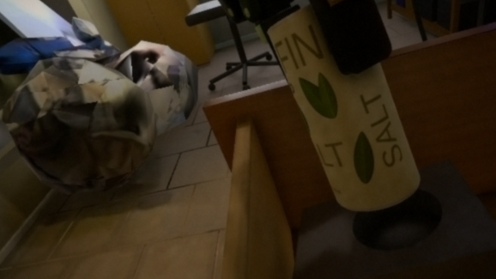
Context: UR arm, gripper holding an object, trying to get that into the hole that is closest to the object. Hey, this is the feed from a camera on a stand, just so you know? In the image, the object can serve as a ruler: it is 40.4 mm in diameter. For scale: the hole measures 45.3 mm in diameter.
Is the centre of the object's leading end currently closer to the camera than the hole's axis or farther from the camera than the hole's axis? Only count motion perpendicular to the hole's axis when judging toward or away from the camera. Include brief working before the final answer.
Leading end at (377, 190), hole at (393, 216)
Gap along the axis ≈ 20.2 mm
Pushed straight in, it lands at (393, 220)
Its miss has a component of 3.5 px closer to the camera
Scale that way ≈ 1.3 px/mm
Offset = 3.5 / 1.3 = 2.7 mm
So: closer
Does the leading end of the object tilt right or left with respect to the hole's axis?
left
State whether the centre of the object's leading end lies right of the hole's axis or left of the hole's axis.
left
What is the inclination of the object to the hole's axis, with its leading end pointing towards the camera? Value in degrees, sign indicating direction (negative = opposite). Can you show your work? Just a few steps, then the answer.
If it were straight, the object would be seen about 57° from end-on
It's seen about 63° from end-on
Its back end leans 63 - 57 = 6° farther from the camera, so its leading end points closer to the camera
So: 6
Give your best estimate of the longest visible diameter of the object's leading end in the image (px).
85 px
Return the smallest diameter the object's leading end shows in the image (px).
38 px
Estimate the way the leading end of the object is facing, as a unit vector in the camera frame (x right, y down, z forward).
[0.41, 0.89, 0.19]
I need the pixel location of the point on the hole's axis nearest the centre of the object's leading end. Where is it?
(377, 186)
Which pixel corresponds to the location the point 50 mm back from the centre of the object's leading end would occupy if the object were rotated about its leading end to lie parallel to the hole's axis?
(331, 105)
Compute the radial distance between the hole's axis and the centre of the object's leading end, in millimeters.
2.9 mm
